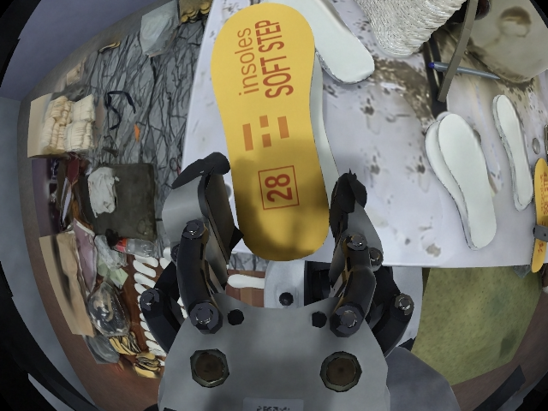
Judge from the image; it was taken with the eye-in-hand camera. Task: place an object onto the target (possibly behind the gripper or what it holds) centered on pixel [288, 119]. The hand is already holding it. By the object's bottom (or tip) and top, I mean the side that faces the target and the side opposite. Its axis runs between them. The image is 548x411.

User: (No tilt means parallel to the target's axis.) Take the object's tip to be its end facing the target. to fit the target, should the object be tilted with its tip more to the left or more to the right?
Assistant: left
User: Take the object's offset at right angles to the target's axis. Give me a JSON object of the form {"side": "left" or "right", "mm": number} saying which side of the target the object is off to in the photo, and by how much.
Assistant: {"side": "left", "mm": 14}
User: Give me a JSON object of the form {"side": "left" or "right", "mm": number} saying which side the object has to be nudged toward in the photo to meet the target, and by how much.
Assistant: {"side": "right", "mm": 14}
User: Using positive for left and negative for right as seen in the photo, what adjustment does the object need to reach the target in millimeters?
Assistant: -14 mm
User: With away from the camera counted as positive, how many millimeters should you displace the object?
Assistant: 3 mm
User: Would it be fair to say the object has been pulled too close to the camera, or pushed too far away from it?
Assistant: pulled
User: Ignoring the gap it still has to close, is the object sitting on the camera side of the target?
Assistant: Yes
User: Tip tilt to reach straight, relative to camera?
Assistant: 3° away from the camera.
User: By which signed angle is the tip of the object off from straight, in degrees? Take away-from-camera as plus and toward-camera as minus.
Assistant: -3°
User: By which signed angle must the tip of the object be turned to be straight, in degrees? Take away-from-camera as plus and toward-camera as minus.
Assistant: +3°
